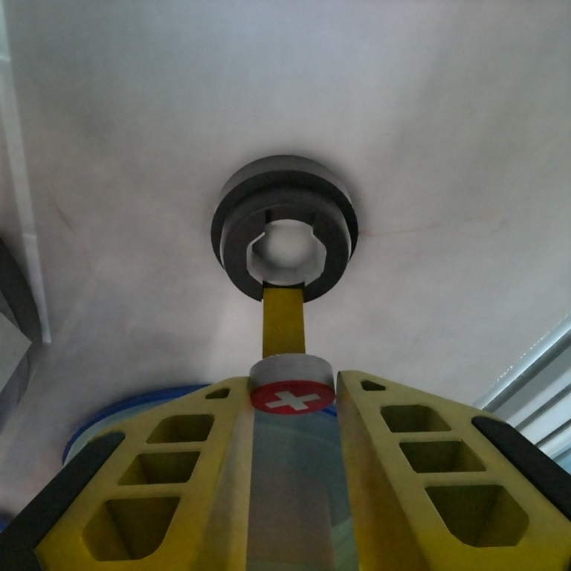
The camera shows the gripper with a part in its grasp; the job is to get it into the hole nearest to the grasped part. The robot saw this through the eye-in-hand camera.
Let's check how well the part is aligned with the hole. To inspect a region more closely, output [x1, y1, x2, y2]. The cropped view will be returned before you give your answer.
[100, 180, 380, 460]
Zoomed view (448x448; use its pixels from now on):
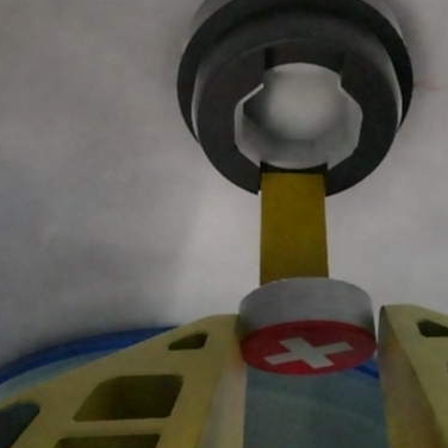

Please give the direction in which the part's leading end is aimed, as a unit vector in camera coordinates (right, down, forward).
[-0.04, -0.80, 0.59]

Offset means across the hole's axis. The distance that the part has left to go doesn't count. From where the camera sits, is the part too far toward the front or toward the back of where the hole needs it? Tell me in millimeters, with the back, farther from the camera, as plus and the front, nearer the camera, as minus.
+10 mm

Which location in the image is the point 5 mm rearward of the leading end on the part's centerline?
(306, 335)

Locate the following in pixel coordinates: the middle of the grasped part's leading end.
(305, 306)

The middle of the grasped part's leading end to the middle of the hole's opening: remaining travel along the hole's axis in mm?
39 mm

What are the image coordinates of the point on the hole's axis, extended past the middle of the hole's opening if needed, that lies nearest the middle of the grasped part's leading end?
(308, 266)

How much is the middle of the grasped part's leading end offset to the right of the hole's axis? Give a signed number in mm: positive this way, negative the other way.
-1

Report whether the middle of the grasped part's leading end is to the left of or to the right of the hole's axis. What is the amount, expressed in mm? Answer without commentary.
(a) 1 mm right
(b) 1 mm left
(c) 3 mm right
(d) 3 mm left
b

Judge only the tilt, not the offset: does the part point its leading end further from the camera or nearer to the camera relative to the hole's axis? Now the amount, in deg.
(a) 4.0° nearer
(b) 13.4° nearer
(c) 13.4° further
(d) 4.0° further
b

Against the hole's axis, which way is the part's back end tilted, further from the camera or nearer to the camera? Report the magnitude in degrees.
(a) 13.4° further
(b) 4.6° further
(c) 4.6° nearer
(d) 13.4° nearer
a

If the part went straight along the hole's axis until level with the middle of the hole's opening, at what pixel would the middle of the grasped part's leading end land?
(296, 159)

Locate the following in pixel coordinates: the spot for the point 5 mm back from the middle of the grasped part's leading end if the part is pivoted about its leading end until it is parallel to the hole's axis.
(307, 331)
